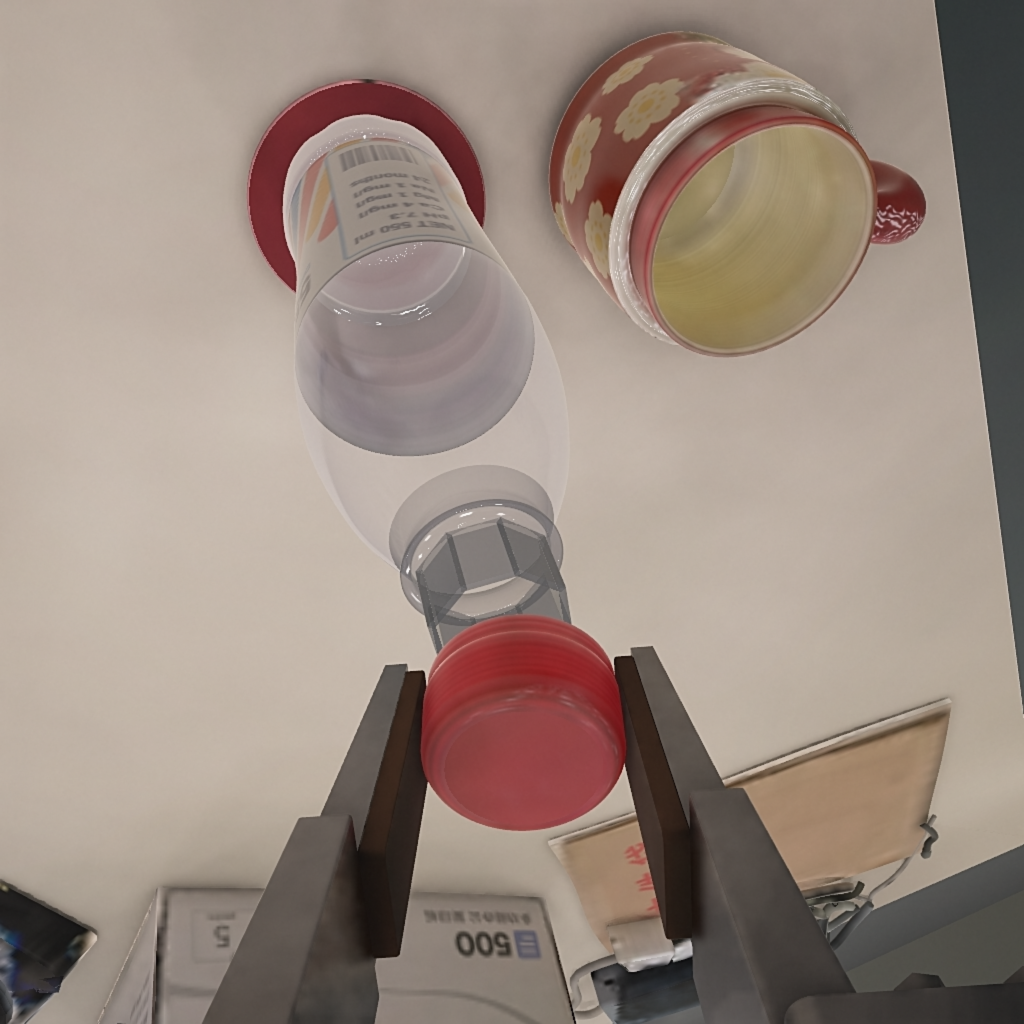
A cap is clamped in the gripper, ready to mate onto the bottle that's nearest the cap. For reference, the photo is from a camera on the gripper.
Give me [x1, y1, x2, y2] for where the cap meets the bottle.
[320, 490, 630, 800]
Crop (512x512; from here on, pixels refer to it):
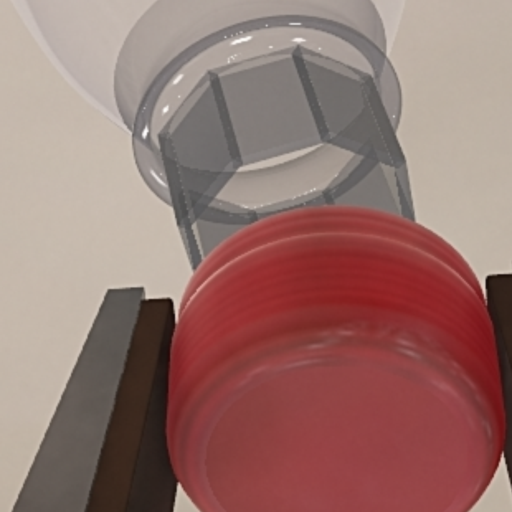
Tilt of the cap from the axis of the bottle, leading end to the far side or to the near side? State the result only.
far side
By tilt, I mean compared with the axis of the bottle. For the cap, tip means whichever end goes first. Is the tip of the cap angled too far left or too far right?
Too far right
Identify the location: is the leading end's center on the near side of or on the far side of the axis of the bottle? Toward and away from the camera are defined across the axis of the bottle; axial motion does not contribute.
far side
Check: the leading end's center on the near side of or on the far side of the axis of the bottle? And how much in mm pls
far side, 2.8 mm
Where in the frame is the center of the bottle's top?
(300, 224)
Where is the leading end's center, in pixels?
(332, 326)
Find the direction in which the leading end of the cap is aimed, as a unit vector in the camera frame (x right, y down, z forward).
[-0.01, -0.49, 0.87]
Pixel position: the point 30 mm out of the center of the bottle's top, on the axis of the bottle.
(374, 462)
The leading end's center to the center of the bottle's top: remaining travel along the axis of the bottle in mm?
12.1 mm
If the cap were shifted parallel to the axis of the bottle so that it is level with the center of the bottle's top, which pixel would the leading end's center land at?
(305, 240)
